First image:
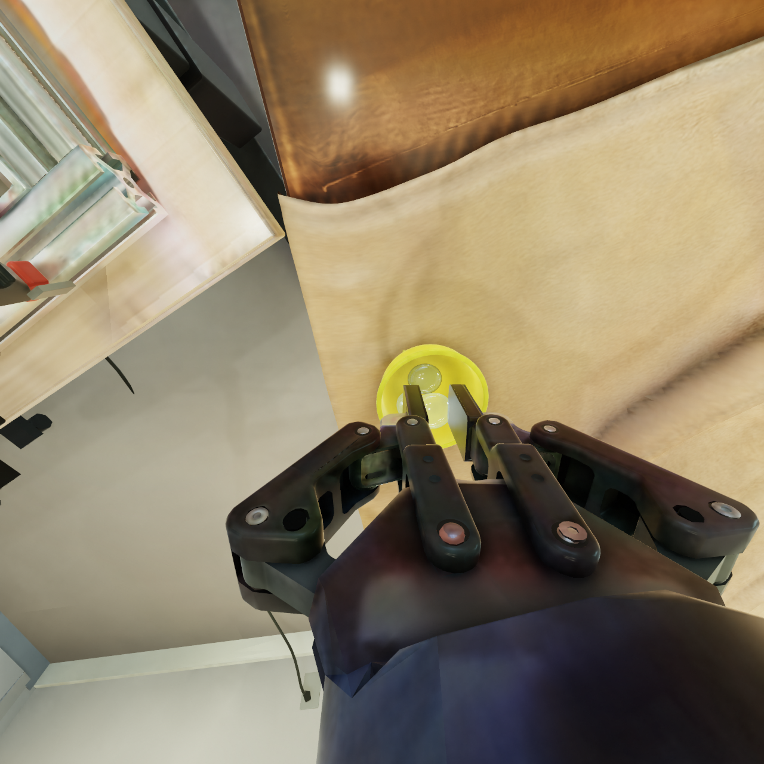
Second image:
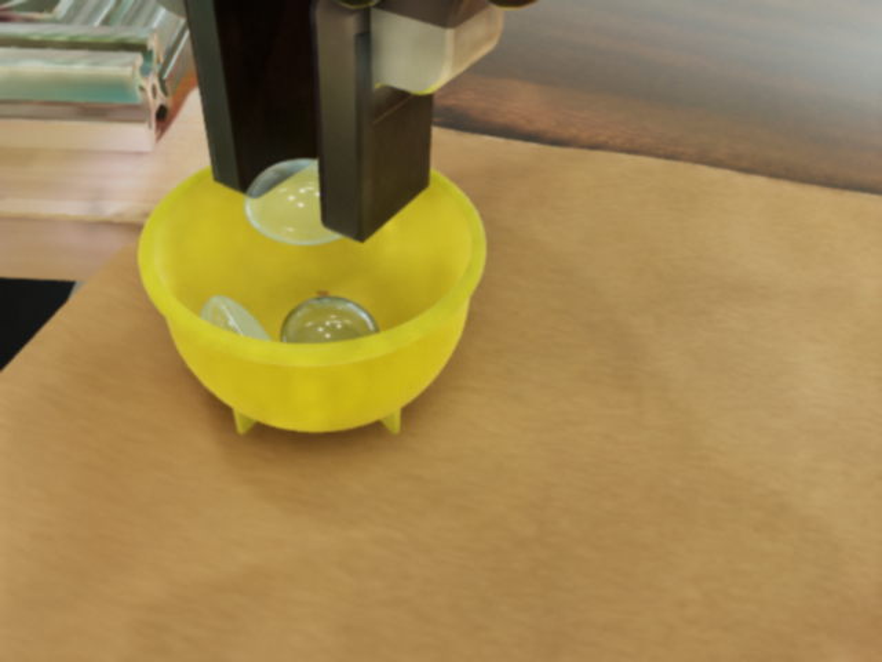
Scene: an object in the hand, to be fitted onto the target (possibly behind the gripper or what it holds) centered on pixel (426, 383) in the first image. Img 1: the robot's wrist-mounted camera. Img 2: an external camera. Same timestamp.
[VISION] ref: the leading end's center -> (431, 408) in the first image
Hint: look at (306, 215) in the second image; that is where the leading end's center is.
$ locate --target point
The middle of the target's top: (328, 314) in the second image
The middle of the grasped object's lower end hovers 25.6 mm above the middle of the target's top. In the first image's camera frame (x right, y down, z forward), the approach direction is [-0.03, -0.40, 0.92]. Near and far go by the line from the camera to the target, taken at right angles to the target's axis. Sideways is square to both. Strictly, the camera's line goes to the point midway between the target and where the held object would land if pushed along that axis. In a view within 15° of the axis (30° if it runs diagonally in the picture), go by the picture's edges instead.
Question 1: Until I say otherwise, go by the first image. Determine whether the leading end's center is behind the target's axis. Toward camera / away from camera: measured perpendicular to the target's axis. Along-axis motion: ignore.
Yes
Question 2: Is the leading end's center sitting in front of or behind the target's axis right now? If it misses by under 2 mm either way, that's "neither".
Behind
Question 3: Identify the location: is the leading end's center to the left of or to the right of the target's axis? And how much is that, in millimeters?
Left, 1.8 mm
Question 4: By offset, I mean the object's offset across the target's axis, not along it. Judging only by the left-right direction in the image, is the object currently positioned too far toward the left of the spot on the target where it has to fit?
Yes
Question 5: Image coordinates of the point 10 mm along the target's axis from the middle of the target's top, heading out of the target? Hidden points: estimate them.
(428, 390)
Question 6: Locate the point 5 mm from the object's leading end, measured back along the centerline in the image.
(433, 413)
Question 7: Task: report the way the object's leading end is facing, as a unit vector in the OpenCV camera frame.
[-0.03, -0.40, 0.92]
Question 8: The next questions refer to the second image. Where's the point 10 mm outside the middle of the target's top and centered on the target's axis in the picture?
(326, 275)
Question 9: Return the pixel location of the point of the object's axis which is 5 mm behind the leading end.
(304, 190)
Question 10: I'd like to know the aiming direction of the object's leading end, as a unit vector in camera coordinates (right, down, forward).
[-0.06, 0.71, 0.70]
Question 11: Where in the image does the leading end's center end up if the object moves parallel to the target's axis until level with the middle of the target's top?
(315, 322)
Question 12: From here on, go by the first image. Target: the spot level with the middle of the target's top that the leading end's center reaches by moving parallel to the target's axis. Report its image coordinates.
(424, 388)
